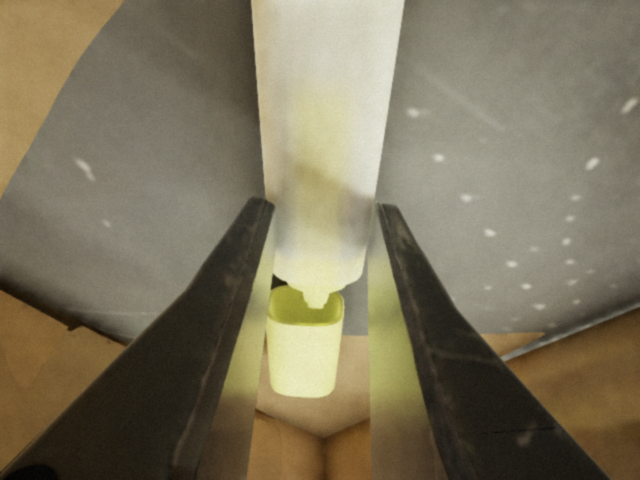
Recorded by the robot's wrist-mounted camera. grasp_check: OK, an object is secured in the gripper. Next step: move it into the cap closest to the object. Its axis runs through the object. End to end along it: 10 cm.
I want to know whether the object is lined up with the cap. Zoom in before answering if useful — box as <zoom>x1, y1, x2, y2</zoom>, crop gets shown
<zoom>210, 220, 380, 390</zoom>
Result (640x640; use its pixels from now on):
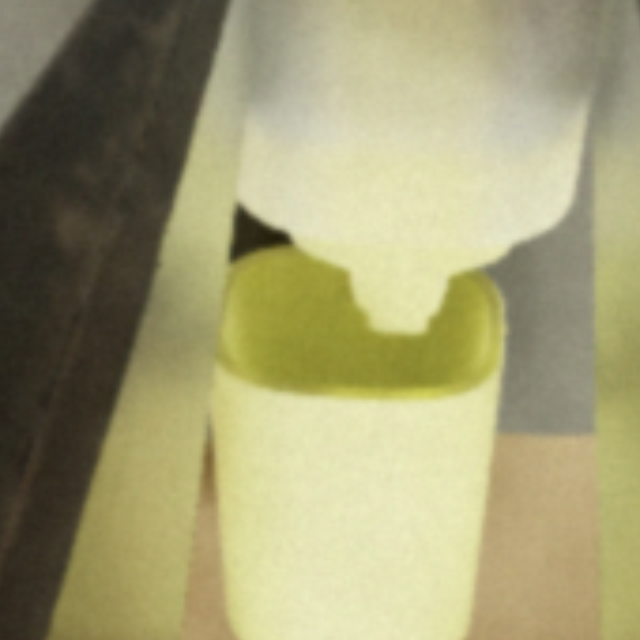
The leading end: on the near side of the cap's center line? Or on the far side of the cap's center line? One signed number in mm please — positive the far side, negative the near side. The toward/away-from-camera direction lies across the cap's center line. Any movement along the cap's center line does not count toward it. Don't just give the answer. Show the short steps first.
Leading end at (397, 326), cap at (357, 319)
Gap along the axis ≈ 2.3 mm
Pushed straight in, it lands at (396, 345)
Its miss has a component of 23.8 px to the near side
Scale that way ≈ 9.85 px/mm
Offset = 23.8 / 9.85 = 2.4 mm
Answer: -2.4
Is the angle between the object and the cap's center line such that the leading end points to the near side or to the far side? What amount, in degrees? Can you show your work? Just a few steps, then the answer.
Leading end at (397, 326)
30 mm back along its center line: (406, 88)
If it were straight, that would be at (411, 41)
The difference has a component of 43.3 px to the near side
At about 10.21 px/mm, that's 43.3 / 10.21 = 4.2 mm
Its rear end leans asin(4.2 / 30) = 8° that way, so its leading end points to the far side
Answer: Far side, 8°
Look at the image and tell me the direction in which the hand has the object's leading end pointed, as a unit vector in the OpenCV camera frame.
[-0.03, 0.63, 0.78]
